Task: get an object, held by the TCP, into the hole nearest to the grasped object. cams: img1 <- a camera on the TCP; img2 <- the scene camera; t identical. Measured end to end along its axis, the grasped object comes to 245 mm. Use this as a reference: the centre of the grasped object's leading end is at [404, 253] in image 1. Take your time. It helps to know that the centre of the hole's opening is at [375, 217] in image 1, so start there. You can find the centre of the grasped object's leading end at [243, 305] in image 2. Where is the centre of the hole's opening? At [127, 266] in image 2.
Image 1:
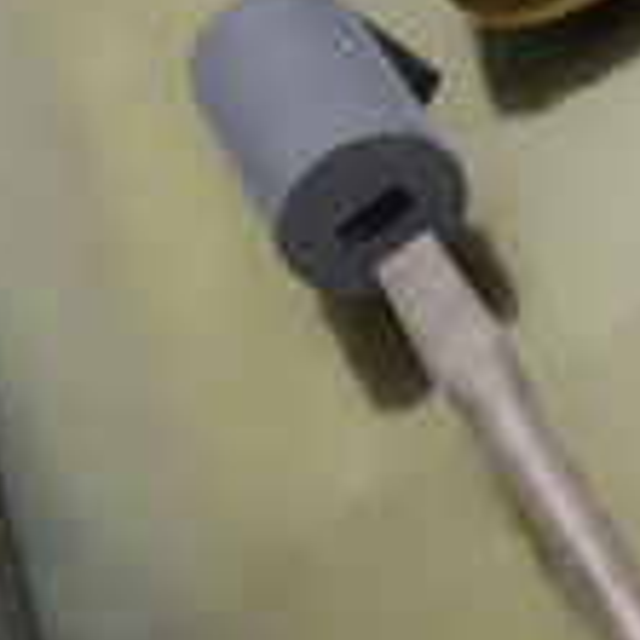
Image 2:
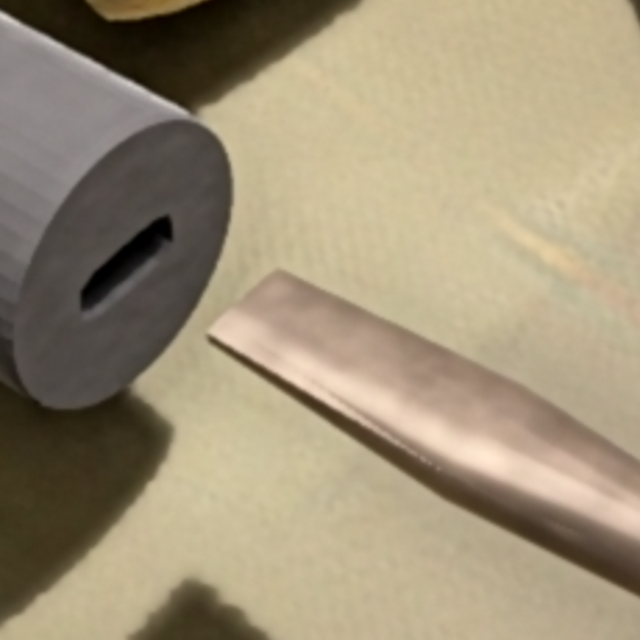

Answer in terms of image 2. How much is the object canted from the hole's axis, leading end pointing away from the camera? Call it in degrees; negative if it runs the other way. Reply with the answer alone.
1

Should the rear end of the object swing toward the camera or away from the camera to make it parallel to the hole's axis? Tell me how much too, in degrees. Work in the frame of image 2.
1° away

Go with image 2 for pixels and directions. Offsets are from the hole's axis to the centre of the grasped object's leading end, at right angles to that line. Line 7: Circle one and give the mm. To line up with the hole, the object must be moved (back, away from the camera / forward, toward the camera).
Back, away from the camera, 1 mm

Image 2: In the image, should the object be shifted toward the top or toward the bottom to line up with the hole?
Toward the bottom

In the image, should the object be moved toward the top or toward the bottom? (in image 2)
Bottom
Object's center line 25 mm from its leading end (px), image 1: [496, 400]
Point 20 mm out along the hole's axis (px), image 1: [445, 329]
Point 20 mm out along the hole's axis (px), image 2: [375, 414]
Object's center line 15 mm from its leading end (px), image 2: [442, 418]
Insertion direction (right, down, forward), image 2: [-0.70, -0.41, 0.58]
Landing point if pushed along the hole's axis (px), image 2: [131, 239]
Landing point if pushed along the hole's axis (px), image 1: [372, 202]

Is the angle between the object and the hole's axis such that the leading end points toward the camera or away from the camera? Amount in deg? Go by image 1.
1° away
